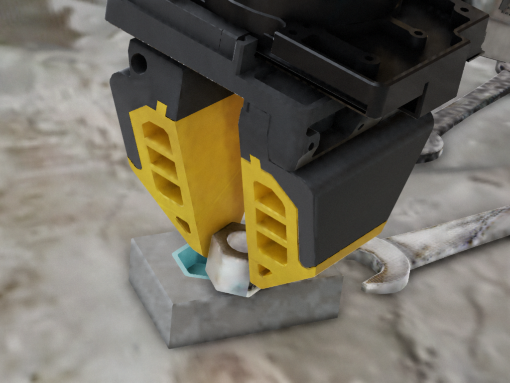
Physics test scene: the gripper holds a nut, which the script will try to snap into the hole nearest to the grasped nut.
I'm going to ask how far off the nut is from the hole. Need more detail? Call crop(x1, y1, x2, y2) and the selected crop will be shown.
crop(90, 153, 320, 383)
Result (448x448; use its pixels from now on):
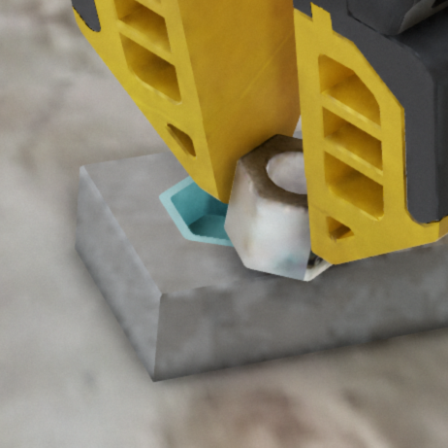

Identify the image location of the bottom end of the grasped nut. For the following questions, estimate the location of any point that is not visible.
(284, 240)

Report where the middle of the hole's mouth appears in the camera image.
(233, 207)

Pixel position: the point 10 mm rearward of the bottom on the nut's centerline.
(295, 191)

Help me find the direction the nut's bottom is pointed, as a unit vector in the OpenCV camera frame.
[-0.17, 0.79, 0.59]

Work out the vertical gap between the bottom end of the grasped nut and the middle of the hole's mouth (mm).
2.9 mm

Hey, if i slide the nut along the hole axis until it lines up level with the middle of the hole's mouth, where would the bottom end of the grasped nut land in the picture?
(283, 255)

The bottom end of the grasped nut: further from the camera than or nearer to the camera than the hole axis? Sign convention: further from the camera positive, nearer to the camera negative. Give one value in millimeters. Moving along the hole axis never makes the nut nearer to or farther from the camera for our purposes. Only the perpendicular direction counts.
-11.8

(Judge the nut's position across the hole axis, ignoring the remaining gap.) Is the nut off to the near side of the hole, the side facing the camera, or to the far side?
near

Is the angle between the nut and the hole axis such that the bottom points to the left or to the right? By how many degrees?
left, 5 deg

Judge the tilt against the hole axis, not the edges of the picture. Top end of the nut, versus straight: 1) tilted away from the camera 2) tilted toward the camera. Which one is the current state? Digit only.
2

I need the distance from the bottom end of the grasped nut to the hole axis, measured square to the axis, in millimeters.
14.6 mm
